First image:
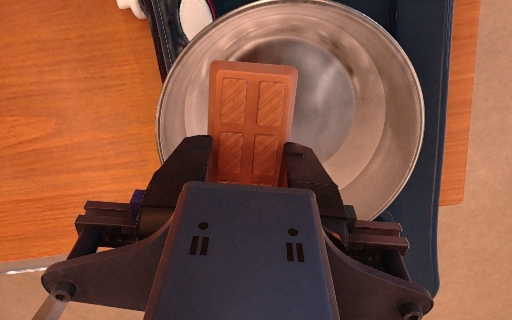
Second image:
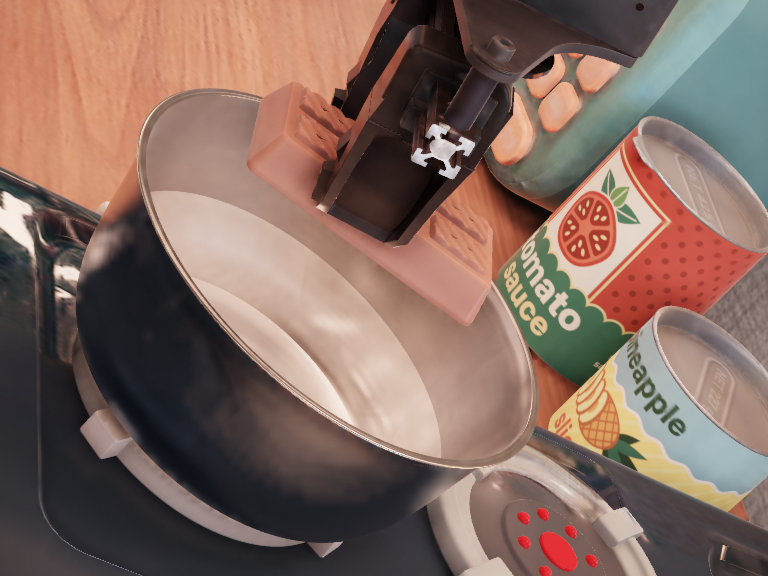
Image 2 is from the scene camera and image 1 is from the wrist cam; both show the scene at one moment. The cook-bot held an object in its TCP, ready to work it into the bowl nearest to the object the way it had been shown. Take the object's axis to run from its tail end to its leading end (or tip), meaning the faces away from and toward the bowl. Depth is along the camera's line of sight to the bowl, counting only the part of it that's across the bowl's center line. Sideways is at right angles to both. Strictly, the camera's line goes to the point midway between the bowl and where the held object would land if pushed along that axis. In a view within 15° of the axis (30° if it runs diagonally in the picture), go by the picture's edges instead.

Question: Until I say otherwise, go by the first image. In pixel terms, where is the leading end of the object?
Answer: [248, 144]
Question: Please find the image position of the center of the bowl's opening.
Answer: [289, 141]
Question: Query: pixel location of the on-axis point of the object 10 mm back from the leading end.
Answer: [247, 152]
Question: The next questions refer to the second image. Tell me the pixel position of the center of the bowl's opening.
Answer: [347, 269]
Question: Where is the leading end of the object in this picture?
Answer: [363, 212]
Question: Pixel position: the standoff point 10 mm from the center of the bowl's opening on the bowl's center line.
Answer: [373, 241]
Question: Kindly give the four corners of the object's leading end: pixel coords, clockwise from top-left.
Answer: [260, 96], [471, 253], [468, 330], [244, 167]
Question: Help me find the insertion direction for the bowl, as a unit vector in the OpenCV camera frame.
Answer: [-0.60, 0.65, 0.46]
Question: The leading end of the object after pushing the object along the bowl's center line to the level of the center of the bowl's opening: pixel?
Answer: [349, 228]
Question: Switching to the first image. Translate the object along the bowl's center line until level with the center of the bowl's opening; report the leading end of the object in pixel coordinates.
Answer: [248, 139]
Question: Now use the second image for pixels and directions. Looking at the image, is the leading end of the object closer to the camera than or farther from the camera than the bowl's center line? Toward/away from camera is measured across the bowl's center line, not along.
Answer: Farther
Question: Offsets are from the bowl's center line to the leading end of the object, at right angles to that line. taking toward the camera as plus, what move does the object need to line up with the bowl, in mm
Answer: +16.9 mm
